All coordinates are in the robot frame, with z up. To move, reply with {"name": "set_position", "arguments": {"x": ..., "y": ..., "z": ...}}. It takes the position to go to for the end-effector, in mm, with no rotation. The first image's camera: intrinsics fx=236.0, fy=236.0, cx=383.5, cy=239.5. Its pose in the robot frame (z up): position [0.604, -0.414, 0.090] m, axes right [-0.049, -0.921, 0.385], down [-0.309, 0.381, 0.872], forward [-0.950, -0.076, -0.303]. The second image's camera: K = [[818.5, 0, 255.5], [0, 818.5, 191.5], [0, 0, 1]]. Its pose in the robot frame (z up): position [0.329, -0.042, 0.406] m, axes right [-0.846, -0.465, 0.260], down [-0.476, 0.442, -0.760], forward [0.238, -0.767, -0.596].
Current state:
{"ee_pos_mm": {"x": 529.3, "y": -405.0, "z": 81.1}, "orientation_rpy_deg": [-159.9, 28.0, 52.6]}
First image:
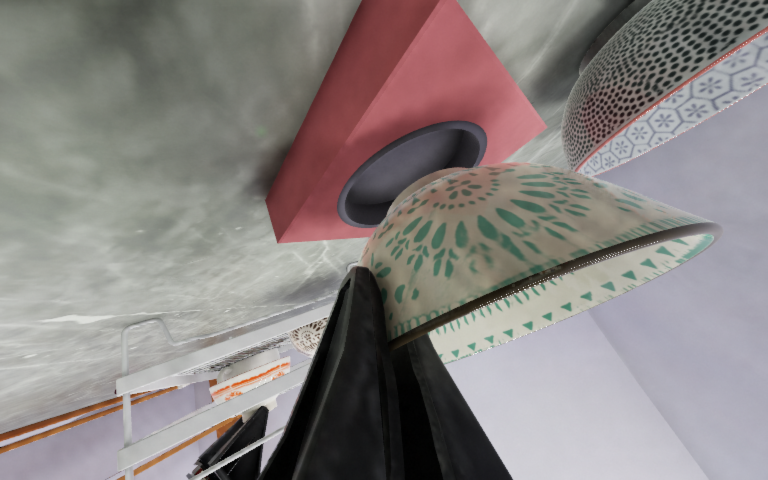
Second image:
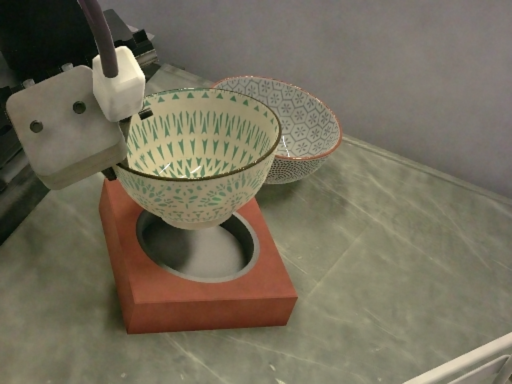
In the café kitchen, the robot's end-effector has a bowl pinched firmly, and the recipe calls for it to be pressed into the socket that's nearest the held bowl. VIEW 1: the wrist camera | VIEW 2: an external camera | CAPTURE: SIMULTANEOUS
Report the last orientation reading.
[-159.9, 28.0, 52.6]
